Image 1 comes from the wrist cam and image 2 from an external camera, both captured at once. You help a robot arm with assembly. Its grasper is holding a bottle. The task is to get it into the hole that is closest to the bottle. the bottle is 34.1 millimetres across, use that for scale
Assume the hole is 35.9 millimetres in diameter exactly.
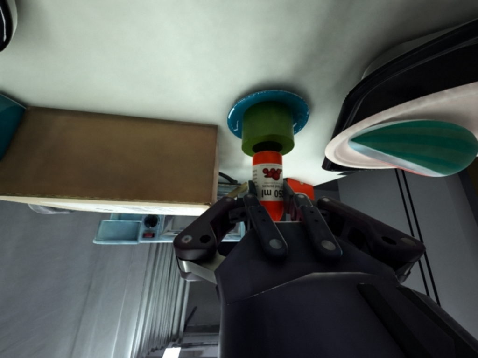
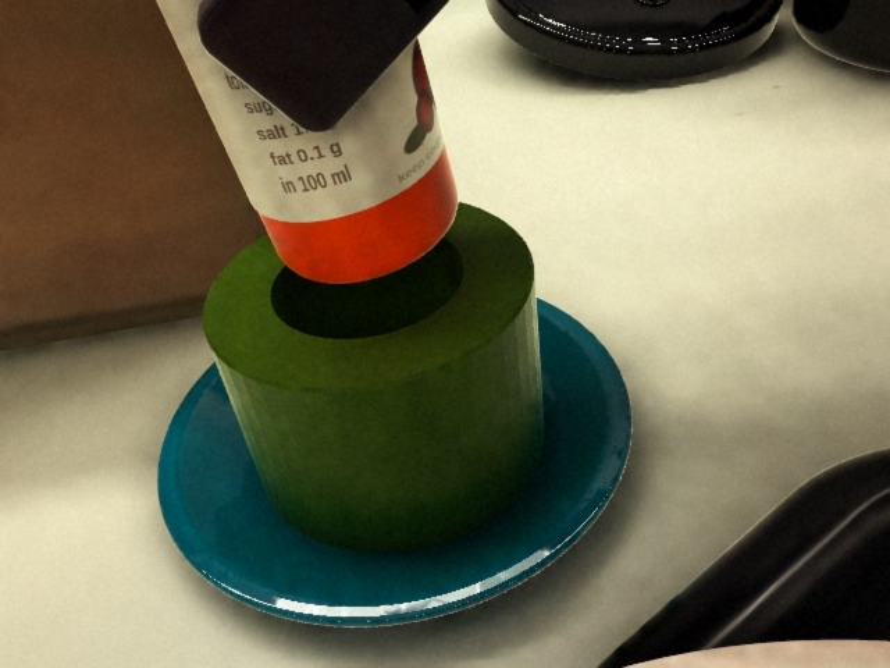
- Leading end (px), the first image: (267, 154)
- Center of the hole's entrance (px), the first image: (267, 148)
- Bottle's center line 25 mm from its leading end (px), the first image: (267, 175)
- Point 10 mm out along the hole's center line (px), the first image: (267, 156)
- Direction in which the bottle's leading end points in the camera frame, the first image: [0.02, -0.99, 0.13]
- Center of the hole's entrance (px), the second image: (367, 277)
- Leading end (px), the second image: (371, 232)
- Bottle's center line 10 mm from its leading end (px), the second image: (353, 184)
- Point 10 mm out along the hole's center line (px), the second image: (357, 230)
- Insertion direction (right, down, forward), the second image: [0.12, 0.78, 0.62]
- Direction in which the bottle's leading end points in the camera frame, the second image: [0.24, 0.73, 0.64]
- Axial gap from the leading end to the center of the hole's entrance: 9 mm
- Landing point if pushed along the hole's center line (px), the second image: (379, 272)
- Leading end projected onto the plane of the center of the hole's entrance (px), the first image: (267, 147)
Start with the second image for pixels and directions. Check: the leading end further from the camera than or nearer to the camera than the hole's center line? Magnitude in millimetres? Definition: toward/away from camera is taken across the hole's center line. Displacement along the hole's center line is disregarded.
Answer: 1 mm further
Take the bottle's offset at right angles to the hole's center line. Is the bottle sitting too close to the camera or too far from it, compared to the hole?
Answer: Too far
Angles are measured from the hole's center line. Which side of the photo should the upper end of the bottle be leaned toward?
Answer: The right.
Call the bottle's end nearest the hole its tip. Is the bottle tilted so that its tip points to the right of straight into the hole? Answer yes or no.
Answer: yes
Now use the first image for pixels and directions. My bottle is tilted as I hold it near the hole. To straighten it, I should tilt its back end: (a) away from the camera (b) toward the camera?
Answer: b
